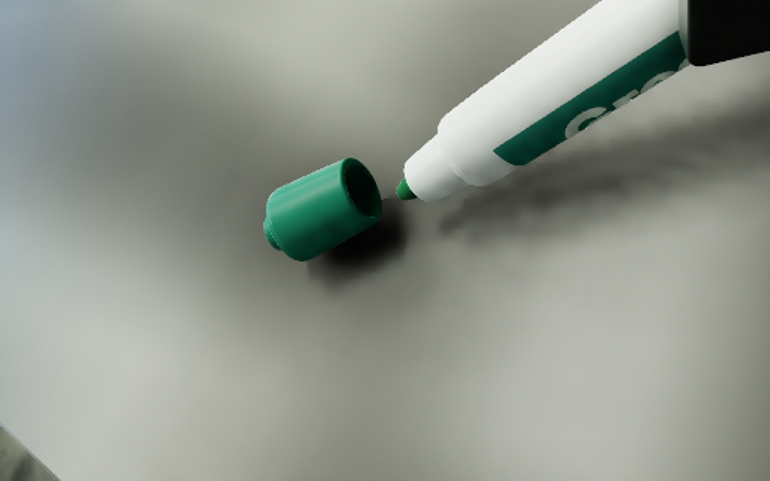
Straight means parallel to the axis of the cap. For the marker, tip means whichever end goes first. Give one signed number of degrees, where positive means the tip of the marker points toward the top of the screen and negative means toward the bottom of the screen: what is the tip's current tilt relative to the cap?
-8
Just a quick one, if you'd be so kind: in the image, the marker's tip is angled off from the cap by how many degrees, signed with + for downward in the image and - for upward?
+8°
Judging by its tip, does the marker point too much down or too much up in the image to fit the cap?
down
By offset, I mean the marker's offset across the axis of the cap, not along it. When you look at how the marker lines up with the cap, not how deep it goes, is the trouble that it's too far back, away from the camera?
No
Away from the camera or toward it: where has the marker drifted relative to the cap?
Toward it
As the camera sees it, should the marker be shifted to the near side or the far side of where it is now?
the far side
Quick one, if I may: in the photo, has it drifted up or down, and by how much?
Down, 4.5 mm
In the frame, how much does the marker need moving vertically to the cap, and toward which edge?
4.5 mm, toward the top edge
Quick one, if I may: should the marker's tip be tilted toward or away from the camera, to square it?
Toward
